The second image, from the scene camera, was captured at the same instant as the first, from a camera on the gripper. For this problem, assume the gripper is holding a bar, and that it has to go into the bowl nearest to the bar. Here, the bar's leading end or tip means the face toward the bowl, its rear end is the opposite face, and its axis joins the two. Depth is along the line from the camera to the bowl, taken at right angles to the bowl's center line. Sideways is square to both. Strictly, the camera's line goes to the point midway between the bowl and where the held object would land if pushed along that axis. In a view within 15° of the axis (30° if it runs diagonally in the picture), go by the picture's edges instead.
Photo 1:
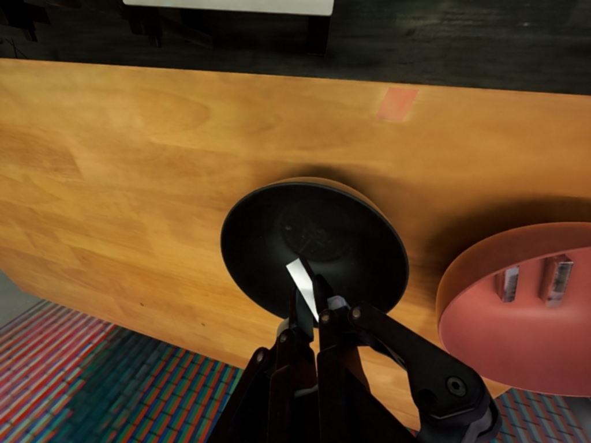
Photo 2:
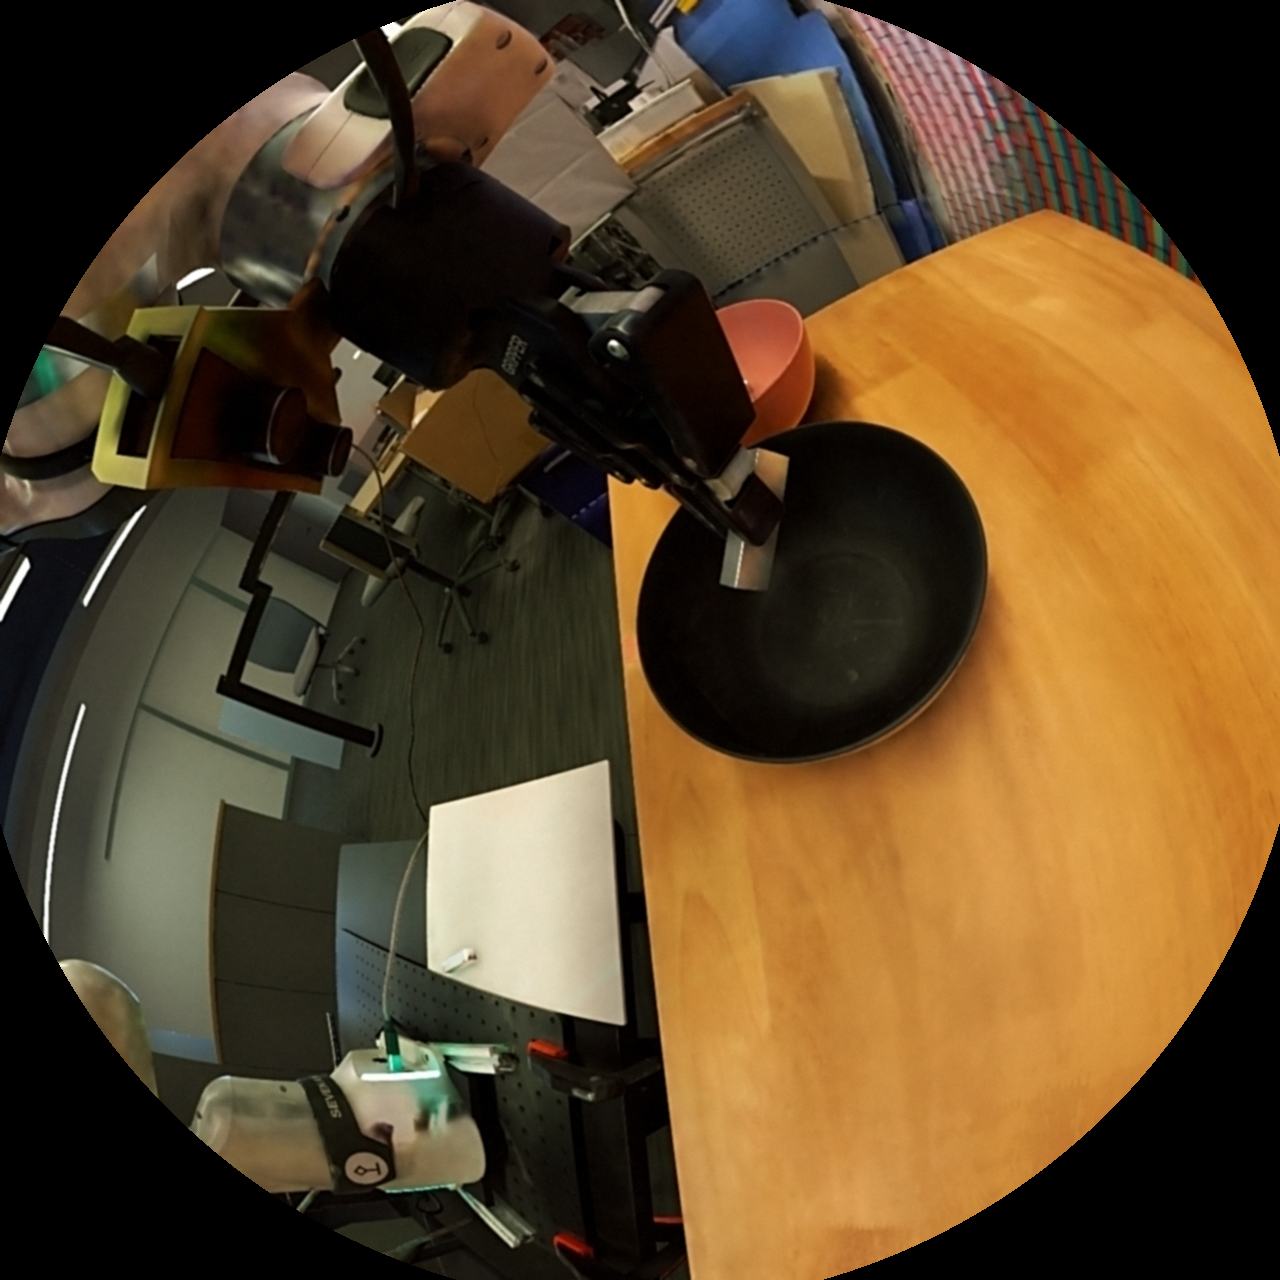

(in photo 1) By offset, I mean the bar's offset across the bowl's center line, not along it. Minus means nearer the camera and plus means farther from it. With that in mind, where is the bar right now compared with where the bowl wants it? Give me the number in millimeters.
+1.1 mm

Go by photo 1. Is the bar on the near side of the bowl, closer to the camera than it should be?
No

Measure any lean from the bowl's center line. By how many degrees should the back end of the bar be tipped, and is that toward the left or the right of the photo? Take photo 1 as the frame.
6°, toward the right.

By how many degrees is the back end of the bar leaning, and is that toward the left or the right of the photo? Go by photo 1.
6°, toward the left.

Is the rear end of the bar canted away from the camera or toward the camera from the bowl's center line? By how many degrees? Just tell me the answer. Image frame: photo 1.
Toward, 31°

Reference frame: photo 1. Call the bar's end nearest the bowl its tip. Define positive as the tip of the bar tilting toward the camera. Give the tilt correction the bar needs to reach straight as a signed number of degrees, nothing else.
31

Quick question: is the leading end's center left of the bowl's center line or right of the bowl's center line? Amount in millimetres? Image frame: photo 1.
Right, 12.2 mm

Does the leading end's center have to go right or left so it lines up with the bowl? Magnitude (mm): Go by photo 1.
Left, 12.2 mm
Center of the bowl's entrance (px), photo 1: (304,271)
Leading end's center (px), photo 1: (314,287)
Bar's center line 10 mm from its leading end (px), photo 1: (312,291)
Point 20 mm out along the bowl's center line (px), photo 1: (299,288)
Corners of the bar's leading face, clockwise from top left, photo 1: (291,261), (303,254), (338,315), (325,322)
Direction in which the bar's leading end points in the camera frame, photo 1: [0.24, 0.01, 0.97]
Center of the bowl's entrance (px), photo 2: (787,562)
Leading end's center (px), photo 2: (770,523)
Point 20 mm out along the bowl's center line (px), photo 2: (767,538)
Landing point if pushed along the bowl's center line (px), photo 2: (784,540)
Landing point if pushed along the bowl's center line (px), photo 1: (317,276)
